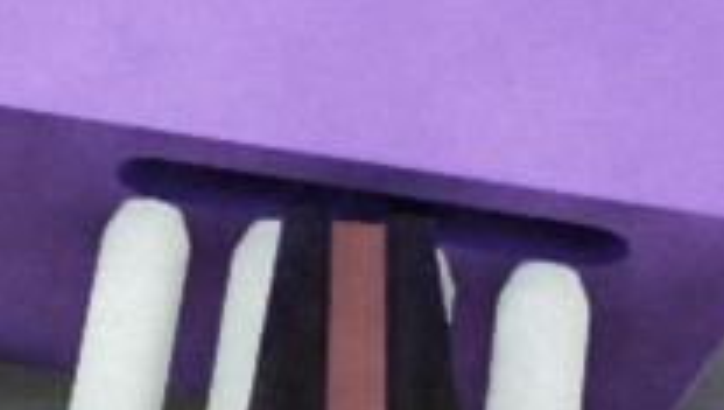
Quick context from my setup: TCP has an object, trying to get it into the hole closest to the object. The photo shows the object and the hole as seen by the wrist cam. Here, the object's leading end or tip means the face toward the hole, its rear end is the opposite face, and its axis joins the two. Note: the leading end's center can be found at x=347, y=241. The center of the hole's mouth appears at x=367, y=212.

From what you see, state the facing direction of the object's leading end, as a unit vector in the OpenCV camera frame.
[0.19, -0.91, 0.36]

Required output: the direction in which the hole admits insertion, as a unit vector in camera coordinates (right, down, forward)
[0.20, -0.89, 0.41]

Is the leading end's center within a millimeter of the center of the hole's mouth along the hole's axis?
yes

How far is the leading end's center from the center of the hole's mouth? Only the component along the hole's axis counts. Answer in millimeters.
1 mm

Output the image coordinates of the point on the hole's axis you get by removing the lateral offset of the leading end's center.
x=366, y=218

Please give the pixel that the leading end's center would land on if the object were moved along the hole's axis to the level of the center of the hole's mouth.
x=347, y=235

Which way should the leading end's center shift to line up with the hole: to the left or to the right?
right

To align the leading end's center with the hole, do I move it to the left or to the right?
right

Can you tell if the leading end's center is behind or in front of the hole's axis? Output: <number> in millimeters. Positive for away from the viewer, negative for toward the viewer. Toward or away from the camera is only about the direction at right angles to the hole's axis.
7

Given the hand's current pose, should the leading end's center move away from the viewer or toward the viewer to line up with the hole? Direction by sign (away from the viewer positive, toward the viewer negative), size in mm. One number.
-7

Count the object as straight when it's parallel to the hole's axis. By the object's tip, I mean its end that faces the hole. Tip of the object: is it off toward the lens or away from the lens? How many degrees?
Toward the lens, 3°
